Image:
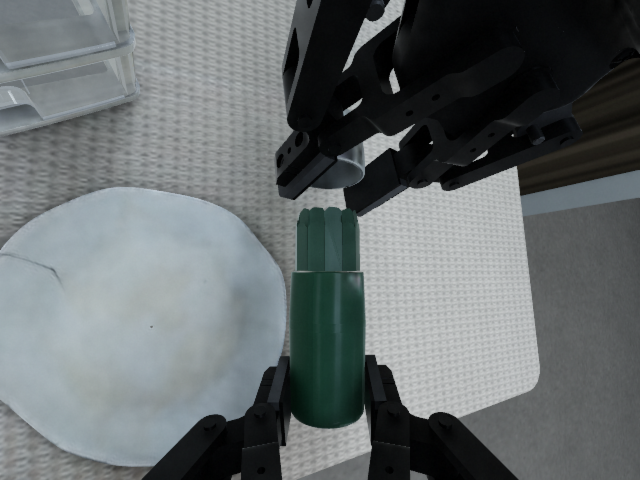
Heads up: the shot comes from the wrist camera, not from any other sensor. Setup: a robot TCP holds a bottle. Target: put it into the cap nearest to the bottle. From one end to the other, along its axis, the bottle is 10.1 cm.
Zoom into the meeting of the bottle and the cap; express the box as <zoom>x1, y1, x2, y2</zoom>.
<zoom>120, 30, 470, 380</zoom>
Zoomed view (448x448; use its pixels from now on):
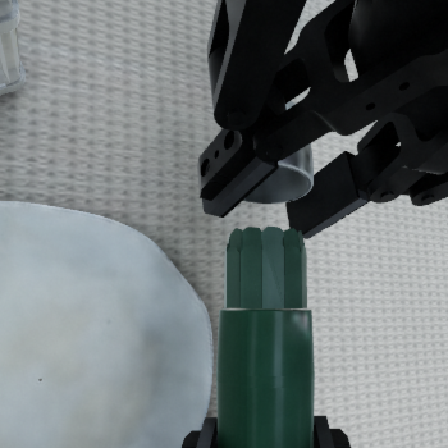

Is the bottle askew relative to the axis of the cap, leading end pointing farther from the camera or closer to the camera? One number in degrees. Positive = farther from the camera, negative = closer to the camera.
-10

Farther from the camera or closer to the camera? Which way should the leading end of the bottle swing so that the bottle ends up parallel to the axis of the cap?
farther

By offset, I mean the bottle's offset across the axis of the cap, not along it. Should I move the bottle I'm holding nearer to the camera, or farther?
I should move it nearer.

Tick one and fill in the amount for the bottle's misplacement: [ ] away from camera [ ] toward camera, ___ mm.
Away from camera, 2.0 mm

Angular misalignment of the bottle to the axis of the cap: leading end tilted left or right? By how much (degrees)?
left, 1 degree
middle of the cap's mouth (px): (266, 185)
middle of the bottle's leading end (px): (265, 232)
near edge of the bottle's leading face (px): (265, 225)
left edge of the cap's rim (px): (224, 185)
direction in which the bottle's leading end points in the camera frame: [0.00, -1.00, 0.08]
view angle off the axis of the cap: 65 degrees

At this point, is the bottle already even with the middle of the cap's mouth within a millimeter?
no
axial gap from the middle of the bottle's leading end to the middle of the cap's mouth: 0.0194 m
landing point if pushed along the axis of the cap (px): (265, 188)
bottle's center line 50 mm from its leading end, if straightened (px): (264, 357)
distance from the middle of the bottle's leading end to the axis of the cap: 0.0020 m
